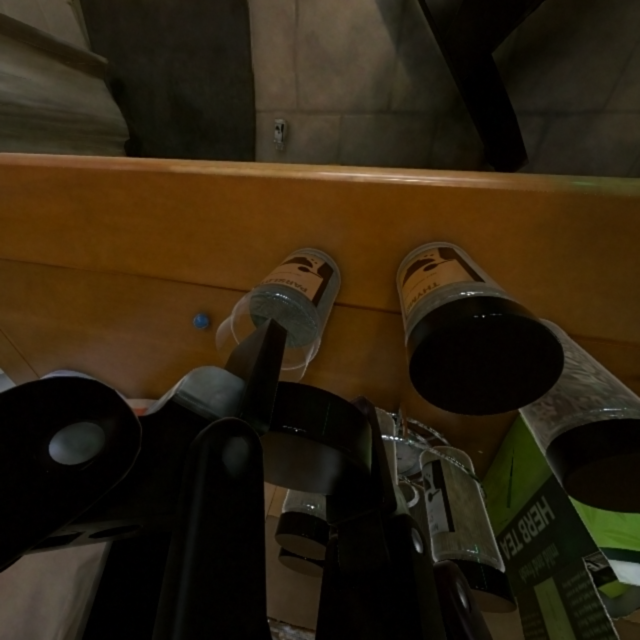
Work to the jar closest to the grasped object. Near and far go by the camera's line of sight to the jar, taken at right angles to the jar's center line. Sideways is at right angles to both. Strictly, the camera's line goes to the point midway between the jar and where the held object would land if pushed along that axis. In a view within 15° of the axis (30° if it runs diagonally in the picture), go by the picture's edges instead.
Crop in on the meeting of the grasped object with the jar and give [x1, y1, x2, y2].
[150, 200, 490, 540]
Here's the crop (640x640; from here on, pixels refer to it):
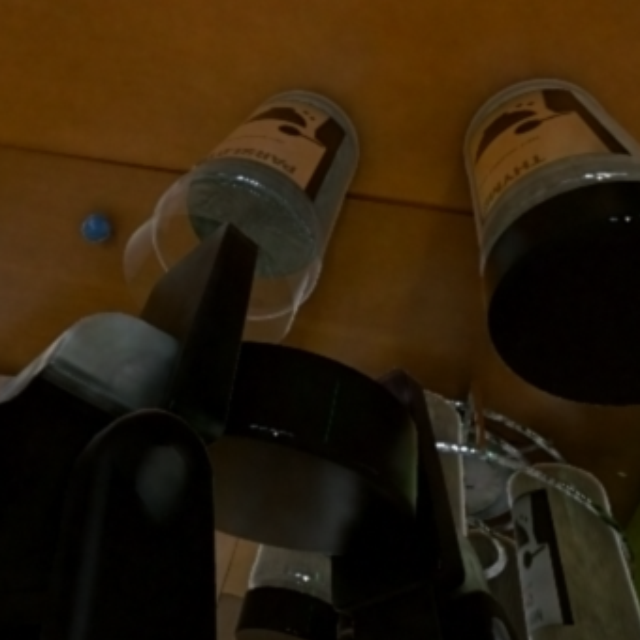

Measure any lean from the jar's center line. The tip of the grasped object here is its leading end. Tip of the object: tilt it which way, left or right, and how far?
5° to the right

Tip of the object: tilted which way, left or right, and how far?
5° to the left

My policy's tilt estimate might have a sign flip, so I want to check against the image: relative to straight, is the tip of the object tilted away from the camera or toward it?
The tip is tilted toward the camera.

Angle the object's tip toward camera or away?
away

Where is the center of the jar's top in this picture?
[231, 255]

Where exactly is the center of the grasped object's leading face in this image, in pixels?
[282, 420]

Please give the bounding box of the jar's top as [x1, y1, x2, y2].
[149, 175, 316, 321]

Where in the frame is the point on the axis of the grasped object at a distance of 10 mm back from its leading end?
[267, 484]

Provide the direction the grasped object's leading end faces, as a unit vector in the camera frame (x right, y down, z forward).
[0.17, -0.63, 0.76]

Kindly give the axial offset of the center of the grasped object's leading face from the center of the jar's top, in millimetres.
38.7 mm

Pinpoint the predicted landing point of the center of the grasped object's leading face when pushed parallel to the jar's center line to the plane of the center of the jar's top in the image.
[327, 280]

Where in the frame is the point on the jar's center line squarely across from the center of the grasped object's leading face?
[147, 381]
